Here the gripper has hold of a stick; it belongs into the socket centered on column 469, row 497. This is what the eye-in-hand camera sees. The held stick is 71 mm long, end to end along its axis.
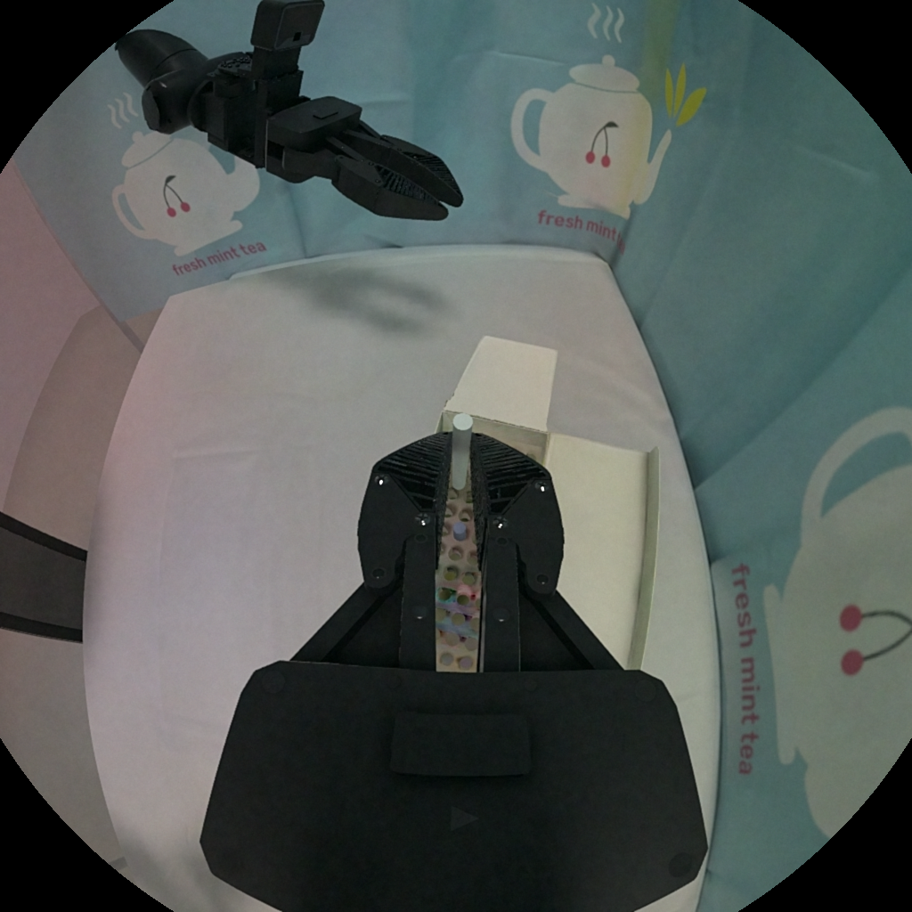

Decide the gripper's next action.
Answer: Shift the stick 7.0 mm right and 3.6 mm away from the camera. Then guide it straight in.
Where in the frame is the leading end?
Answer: (458, 483)
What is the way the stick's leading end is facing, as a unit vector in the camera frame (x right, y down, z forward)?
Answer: [-0.02, 0.45, 0.89]
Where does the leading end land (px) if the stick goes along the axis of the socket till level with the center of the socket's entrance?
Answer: (459, 502)
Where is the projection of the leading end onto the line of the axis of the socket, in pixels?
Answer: (470, 478)
